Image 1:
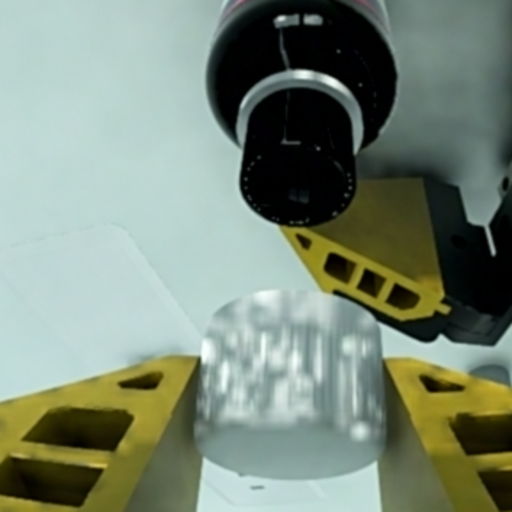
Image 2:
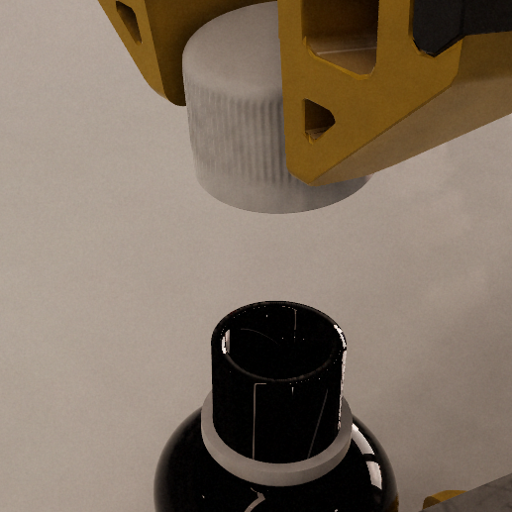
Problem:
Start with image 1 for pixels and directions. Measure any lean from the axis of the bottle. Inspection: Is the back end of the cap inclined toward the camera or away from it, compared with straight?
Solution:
The back end is inclined 6° away from the camera.
